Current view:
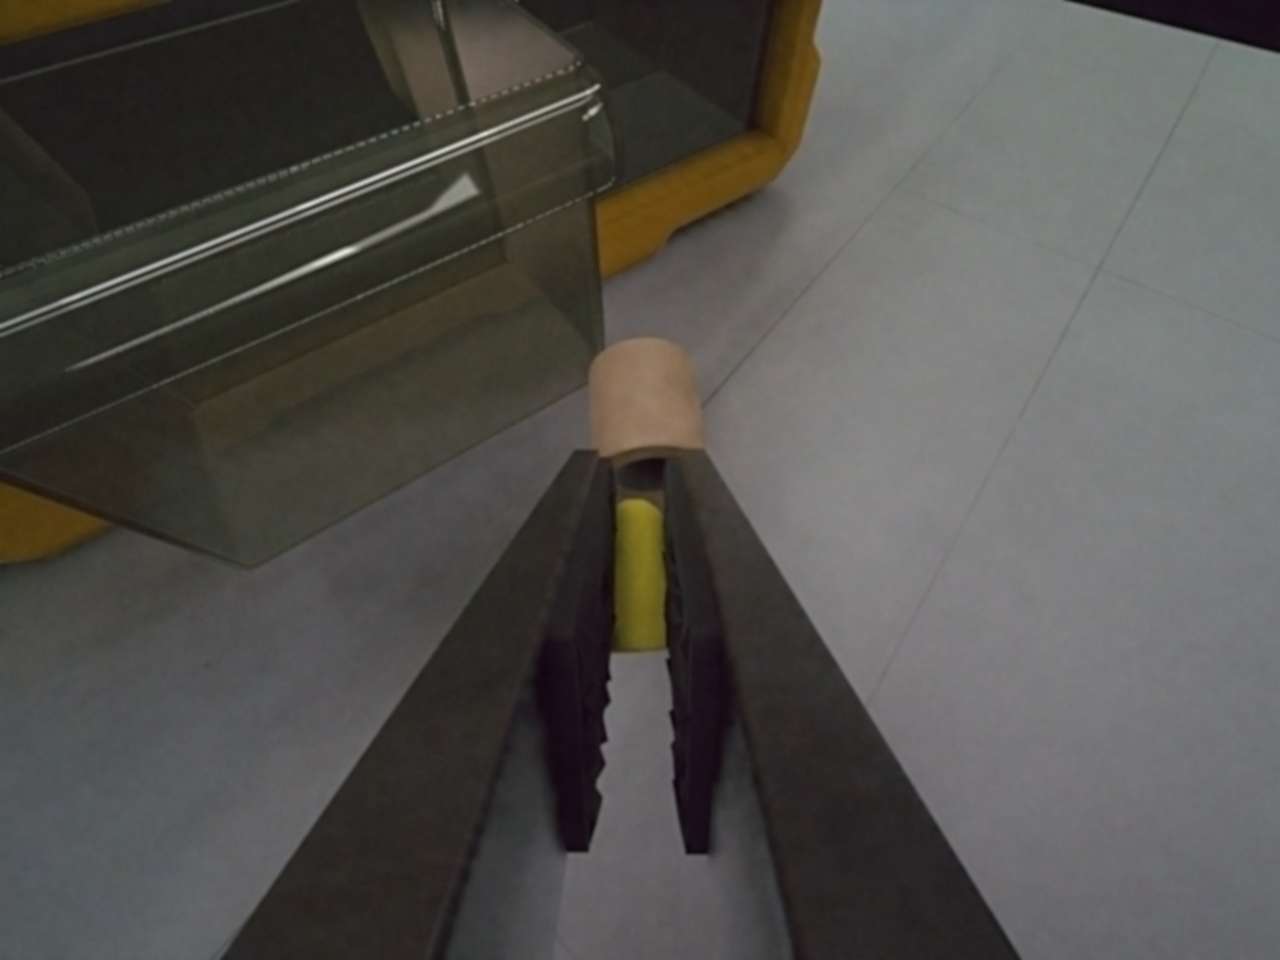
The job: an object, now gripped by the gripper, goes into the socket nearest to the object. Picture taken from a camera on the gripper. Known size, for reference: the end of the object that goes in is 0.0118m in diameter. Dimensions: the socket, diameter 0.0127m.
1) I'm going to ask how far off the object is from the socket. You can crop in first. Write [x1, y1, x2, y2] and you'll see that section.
[450, 310, 830, 690]
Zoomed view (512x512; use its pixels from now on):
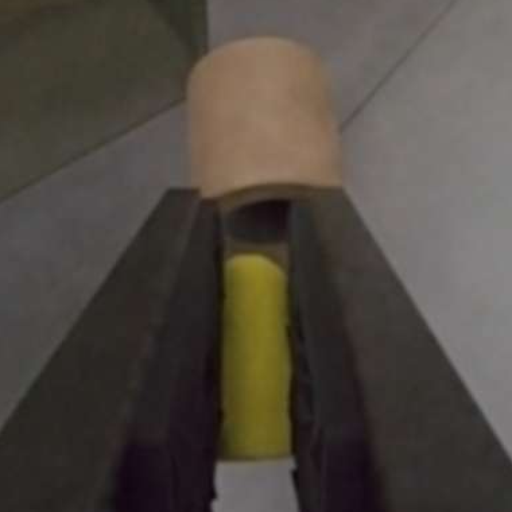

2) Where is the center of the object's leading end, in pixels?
(245, 257)

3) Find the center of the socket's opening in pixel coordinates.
(270, 222)

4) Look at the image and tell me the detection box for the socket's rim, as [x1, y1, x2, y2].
[224, 199, 317, 243]

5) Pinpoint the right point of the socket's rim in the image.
(318, 218)

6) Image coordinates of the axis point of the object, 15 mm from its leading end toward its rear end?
(254, 378)

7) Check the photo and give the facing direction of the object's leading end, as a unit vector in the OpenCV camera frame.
[-0.08, -0.93, 0.35]

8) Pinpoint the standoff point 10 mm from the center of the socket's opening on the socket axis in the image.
(277, 291)

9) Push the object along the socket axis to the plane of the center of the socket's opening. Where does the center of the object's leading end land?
(242, 213)

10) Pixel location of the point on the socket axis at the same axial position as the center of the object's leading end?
(274, 266)

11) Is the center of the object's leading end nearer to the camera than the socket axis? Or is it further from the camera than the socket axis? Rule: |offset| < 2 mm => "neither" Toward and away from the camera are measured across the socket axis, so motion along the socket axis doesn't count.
nearer

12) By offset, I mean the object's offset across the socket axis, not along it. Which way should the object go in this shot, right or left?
It should go right.

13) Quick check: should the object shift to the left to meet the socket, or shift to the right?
It should shift to the right.

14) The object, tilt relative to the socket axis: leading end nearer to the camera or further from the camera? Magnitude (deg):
7 degrees nearer
